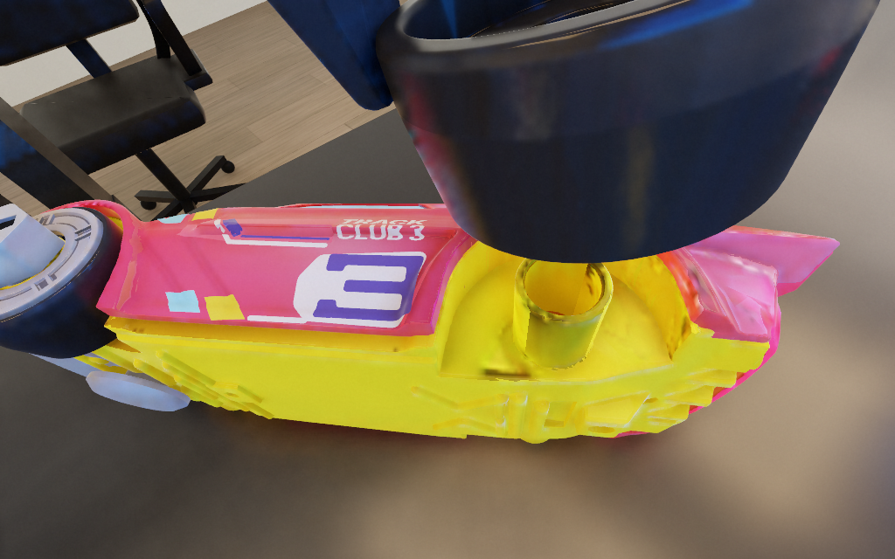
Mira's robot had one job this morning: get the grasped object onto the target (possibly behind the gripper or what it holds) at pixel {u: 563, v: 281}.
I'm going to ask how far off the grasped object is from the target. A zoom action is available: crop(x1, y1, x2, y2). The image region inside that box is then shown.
crop(425, 0, 895, 470)
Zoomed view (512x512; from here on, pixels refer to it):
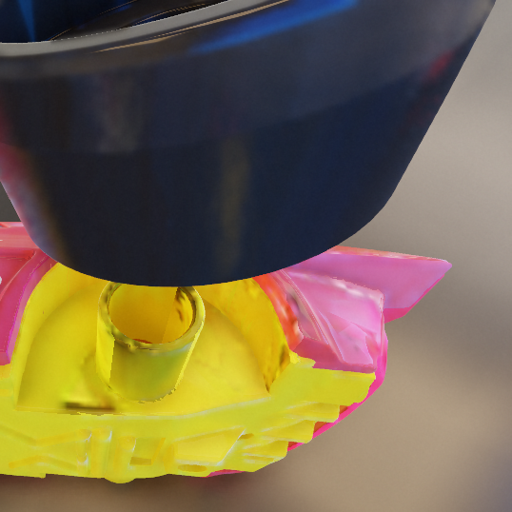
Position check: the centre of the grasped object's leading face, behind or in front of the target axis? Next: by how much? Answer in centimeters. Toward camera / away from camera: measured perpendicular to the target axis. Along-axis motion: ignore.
0.0 cm
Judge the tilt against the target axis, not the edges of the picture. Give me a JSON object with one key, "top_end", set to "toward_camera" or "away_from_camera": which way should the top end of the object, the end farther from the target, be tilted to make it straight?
{"top_end": "toward_camera"}
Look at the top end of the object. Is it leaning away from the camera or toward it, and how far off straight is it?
Away from the camera, 5 degrees
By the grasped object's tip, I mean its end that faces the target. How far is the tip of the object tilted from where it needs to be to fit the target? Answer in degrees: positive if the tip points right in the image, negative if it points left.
+12°
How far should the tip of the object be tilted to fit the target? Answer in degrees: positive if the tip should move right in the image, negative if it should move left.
-12°
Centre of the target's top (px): (150, 306)
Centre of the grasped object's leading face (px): (181, 167)
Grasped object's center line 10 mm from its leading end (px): (178, 90)
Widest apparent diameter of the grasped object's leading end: 384 px
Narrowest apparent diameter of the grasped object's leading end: 194 px
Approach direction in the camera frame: [0.12, 0.57, 0.81]
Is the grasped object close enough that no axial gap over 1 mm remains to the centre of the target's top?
No
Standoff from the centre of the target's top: 3.2 cm
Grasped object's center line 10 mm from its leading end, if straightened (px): (197, 92)
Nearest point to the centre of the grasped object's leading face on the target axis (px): (180, 168)
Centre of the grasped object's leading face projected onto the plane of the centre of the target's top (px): (150, 306)
